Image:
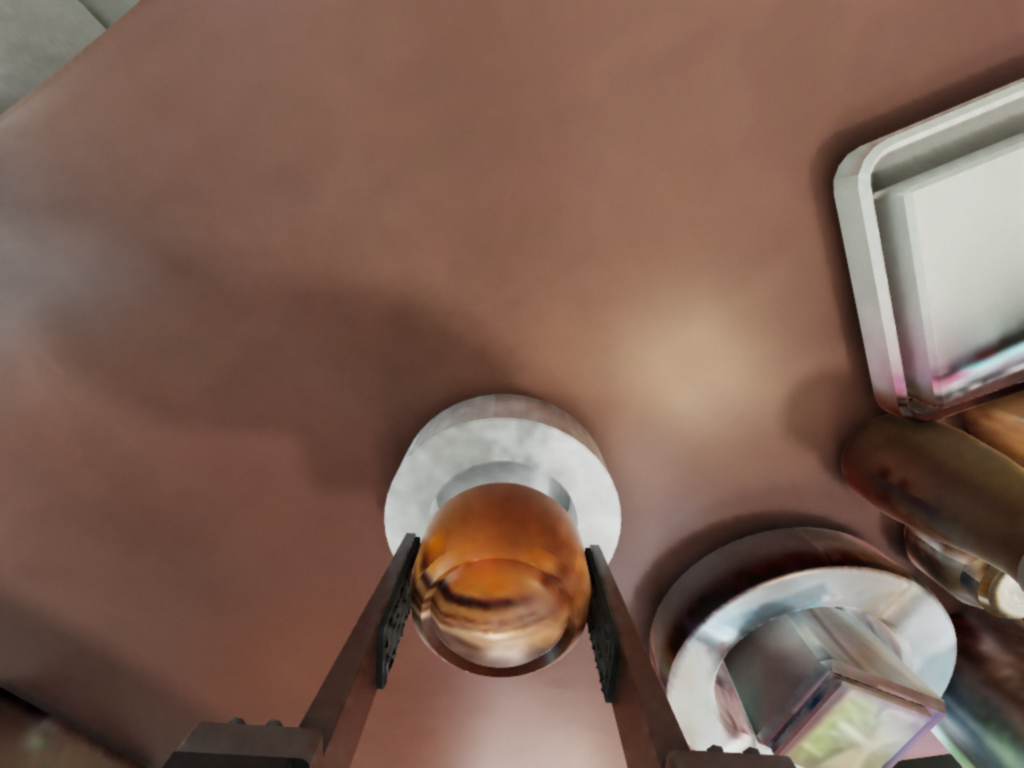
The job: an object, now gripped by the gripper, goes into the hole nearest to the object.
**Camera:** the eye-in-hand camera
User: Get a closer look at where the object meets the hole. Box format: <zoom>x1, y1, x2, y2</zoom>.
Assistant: <zoom>330, 350, 640, 660</zoom>
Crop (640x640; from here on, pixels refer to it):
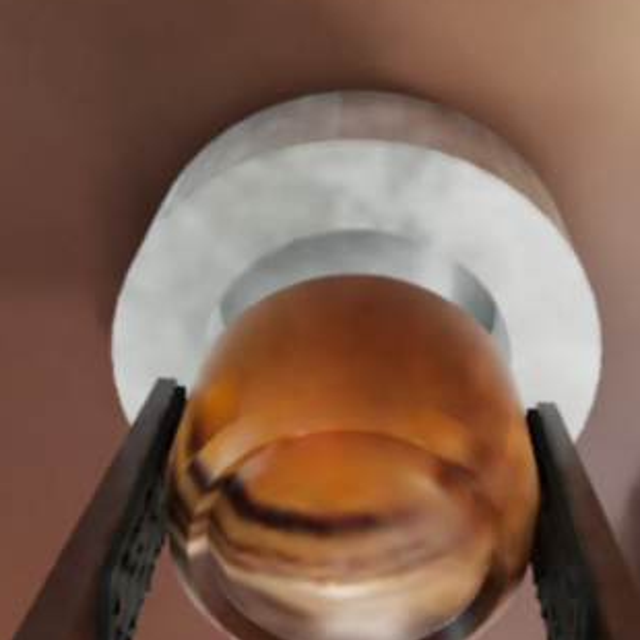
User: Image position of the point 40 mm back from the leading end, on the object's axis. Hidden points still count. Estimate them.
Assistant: (348, 564)
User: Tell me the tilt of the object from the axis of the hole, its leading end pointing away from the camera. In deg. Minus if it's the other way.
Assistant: -1
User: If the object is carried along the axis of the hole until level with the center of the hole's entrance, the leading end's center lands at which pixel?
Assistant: (358, 344)
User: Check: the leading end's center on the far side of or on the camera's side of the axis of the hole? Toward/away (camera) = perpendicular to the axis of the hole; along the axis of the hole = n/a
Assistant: camera's side
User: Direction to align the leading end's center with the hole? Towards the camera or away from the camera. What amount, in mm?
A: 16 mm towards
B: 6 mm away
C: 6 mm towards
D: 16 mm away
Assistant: B
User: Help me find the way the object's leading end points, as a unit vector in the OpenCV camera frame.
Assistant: [0.01, -0.32, 0.95]
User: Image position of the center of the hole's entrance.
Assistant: (356, 367)
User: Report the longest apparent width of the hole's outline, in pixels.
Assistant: 309 px
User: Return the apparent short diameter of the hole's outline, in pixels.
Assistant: 260 px
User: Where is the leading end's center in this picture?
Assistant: (356, 402)
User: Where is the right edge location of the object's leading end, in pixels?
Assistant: (508, 407)
